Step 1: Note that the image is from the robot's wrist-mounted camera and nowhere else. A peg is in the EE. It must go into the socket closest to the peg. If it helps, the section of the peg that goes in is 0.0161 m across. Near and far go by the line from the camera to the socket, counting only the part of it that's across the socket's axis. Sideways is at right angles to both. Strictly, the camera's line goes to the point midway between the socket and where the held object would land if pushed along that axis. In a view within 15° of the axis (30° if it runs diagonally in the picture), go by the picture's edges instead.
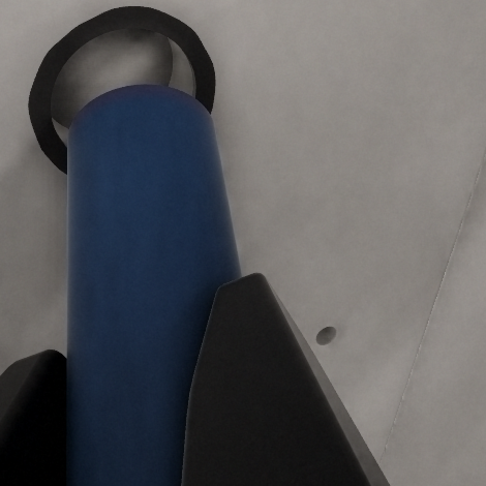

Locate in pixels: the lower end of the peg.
(141, 137)
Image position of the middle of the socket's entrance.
(125, 99)
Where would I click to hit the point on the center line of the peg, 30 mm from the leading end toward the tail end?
(165, 386)
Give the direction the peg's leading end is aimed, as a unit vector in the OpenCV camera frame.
[-0.12, -0.66, 0.74]
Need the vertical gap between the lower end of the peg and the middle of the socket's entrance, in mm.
5.9 mm
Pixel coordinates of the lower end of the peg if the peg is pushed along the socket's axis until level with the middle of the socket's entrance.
(126, 114)
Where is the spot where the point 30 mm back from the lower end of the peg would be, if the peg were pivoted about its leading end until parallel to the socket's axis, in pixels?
(256, 306)
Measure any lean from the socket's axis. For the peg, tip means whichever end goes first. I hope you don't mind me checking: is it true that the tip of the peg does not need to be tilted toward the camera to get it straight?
Yes
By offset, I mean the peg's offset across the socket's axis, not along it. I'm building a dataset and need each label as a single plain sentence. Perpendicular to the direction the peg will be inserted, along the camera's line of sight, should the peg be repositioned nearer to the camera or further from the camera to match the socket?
It should be repositioned nearer to the camera.
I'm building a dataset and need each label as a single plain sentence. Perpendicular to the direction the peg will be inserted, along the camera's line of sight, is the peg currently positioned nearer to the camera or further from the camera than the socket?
It is positioned further from the camera.
